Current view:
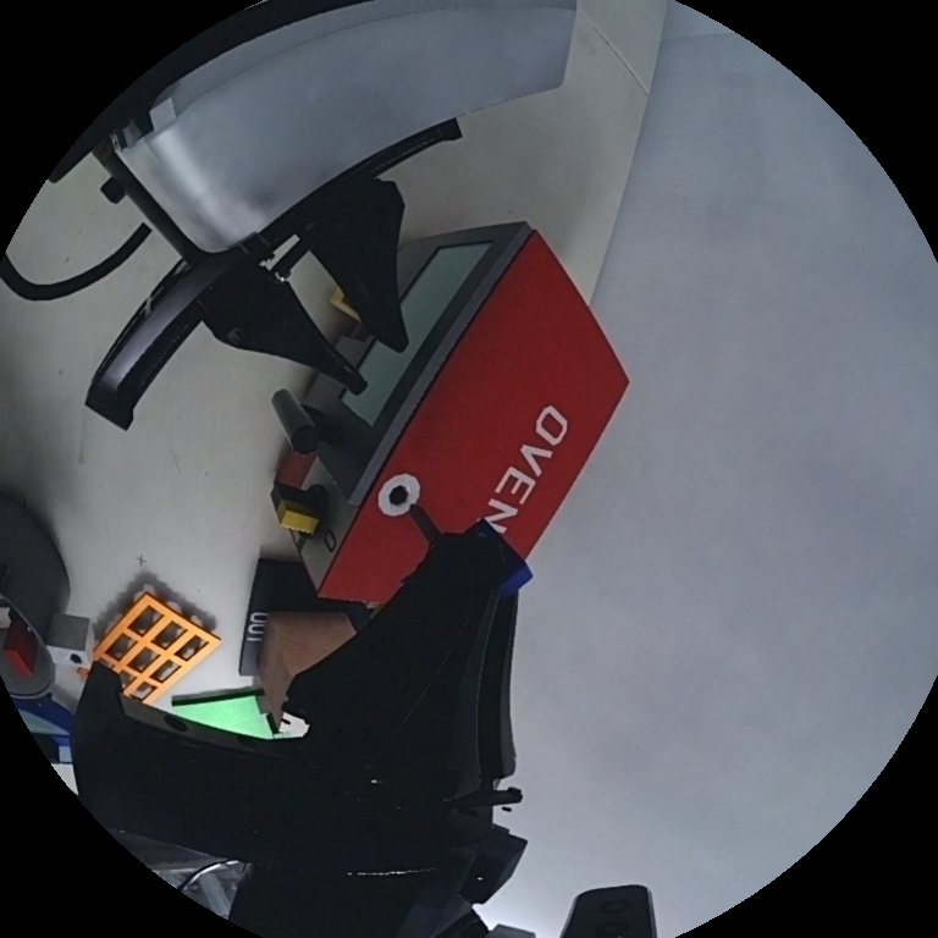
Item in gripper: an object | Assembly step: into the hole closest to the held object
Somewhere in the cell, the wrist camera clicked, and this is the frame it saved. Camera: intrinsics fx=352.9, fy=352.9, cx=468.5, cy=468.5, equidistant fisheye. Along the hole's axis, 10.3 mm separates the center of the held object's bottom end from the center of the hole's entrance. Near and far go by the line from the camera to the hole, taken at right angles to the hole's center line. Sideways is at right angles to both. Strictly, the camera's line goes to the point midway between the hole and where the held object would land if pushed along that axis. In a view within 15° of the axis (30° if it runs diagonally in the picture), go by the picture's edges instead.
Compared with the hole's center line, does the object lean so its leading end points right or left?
right
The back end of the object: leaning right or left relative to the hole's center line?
left
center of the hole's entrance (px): x=399, y=495
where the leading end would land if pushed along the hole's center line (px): x=400, y=493
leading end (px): x=411, y=505
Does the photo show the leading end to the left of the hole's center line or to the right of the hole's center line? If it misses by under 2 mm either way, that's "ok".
ok
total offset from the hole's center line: 0.9 mm
